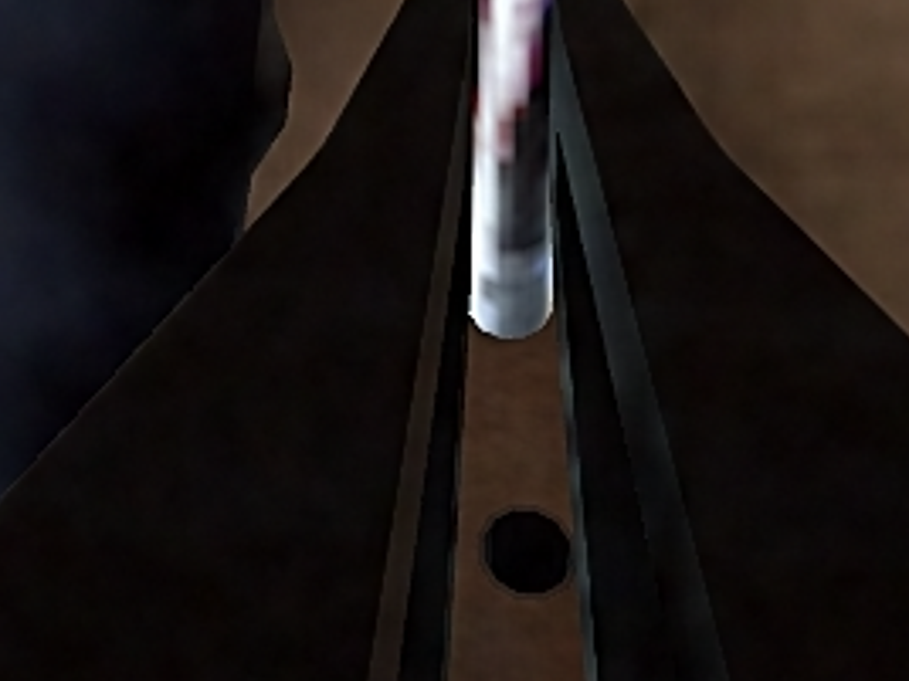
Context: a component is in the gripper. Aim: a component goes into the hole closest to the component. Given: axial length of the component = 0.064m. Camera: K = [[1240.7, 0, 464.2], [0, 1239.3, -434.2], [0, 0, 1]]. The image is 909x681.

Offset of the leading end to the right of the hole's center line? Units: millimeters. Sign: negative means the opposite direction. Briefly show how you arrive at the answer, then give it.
Leading end at x=510, y=313, hole at x=527, y=550
Gap along the axis ≈ 22.7 mm
Pushed straight in, it lands at x=492, y=528
Its miss has a component of 36.7 px to the left
Scale that way ≈ 10.96 px/mm
Offset = 36.7 / 10.96 = 3.3 mm
Final answer: -3.3
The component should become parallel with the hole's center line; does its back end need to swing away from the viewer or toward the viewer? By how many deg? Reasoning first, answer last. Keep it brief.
If it were straight, the component would be seen about 49° from end-on
It's seen about 45° from end-on
Its back end leans 49 - 45 = 4° toward the viewer, so its leading end points away from the viewer
Final answer: away, 4°
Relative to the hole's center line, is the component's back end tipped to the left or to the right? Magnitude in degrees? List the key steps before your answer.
Leading end at x=510, y=313
20 mm back along its center line: x=510, y=120
If it were straight, that would be at x=526, y=110
The difference has a component of 14.6 px to the left
At about 11.62 px/mm, that's 14.6 / 11.62 = 1.3 mm
Its back end leans asin(1.3 / 20) = 4° that way, so its leading end points to the right
Final answer: left, 4°
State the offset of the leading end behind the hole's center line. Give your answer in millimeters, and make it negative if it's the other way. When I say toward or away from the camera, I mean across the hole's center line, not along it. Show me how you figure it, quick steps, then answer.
Leading end at x=510, y=313, hole at x=527, y=550
Gap along the axis ≈ 22.7 mm
Pushed straight in, it lands at x=492, y=528
Its miss has a component of 15.9 px away from the viewer
Scale that way ≈ 10.14 px/mm
Offset = 15.9 / 10.14 = 1.6 mm
Final answer: 1.6
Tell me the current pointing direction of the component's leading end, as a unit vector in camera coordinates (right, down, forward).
[0.01, 0.97, 0.24]
